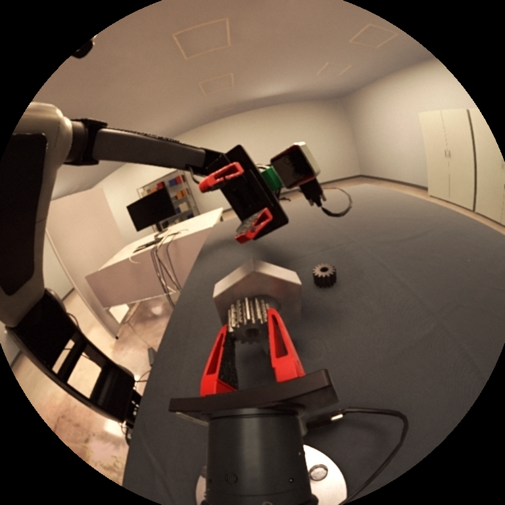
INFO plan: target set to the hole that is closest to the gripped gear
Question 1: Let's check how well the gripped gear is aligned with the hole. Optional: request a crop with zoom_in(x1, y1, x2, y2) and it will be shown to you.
zoom_in(200, 250, 320, 370)
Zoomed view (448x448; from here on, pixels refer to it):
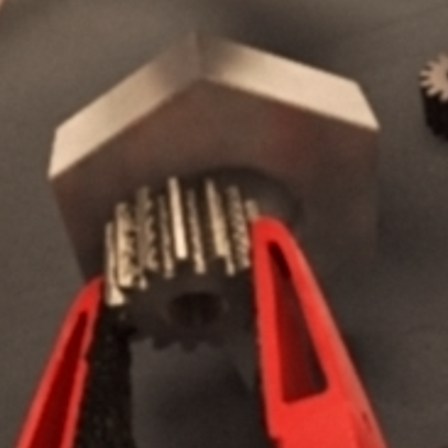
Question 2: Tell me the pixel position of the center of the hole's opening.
[225, 227]
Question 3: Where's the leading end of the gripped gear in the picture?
[184, 230]
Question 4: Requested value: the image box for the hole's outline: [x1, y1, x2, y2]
[144, 165, 304, 281]
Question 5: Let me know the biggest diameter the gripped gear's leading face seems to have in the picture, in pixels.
158 px
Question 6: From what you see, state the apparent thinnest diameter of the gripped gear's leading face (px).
100 px
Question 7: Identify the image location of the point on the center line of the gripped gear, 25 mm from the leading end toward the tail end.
[194, 308]
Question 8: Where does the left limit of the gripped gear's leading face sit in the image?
[105, 240]
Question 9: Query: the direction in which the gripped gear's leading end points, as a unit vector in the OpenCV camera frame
[-0.10, -0.52, 0.85]
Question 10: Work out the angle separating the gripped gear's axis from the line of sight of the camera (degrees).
50°
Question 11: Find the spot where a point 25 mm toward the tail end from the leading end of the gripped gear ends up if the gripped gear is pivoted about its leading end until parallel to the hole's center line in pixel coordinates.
[190, 302]
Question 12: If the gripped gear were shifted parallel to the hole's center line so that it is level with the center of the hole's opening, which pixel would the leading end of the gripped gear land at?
[183, 220]
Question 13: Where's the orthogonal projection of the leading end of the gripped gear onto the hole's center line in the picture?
[226, 237]
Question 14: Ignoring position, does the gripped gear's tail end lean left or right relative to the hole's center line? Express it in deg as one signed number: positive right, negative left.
2
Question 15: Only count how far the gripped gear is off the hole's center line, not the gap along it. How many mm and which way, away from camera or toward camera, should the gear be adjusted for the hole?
4 mm away from the camera.
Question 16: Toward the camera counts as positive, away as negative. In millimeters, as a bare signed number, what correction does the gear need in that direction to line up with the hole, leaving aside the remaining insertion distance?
-4
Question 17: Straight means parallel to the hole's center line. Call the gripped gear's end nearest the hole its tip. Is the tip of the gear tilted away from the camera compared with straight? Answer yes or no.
no
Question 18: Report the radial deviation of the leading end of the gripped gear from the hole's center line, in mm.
12 mm
